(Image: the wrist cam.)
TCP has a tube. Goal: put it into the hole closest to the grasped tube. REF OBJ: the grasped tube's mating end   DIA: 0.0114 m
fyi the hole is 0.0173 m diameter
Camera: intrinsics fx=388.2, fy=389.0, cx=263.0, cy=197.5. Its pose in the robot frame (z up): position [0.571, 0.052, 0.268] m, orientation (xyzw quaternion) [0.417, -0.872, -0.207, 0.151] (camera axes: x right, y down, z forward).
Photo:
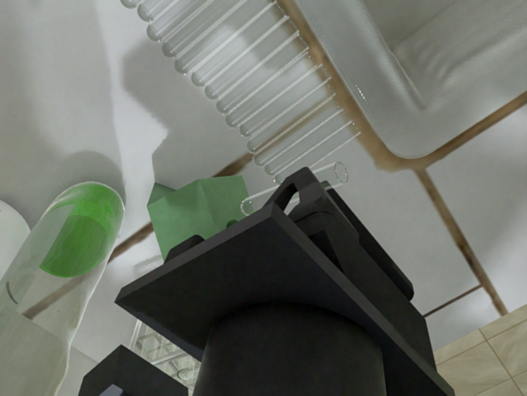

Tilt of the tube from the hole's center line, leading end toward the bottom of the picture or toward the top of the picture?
Up
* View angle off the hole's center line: 50°

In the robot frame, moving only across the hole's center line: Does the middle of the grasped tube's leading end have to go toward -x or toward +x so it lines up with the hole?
-x

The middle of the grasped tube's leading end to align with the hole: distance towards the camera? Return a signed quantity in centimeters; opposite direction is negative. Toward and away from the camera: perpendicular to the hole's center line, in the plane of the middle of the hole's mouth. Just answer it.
0.3

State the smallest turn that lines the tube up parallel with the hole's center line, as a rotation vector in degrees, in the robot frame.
[7, -1, -3]

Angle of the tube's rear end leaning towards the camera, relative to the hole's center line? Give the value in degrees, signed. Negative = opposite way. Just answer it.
8

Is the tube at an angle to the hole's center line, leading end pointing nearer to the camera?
No

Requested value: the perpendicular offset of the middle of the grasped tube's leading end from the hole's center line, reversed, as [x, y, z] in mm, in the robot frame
[-8.1, 3.5, 8.1]
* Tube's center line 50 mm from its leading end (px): (306, 185)
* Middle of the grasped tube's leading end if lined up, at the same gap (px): (248, 228)
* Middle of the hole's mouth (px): (236, 232)
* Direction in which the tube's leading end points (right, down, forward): [-0.69, 0.27, 0.67]
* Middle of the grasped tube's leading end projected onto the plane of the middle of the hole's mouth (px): (231, 214)

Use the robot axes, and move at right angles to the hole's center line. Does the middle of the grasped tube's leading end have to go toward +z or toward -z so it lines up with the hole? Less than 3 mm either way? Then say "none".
+z

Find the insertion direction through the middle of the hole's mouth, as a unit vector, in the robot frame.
[0.00, 0.92, -0.40]
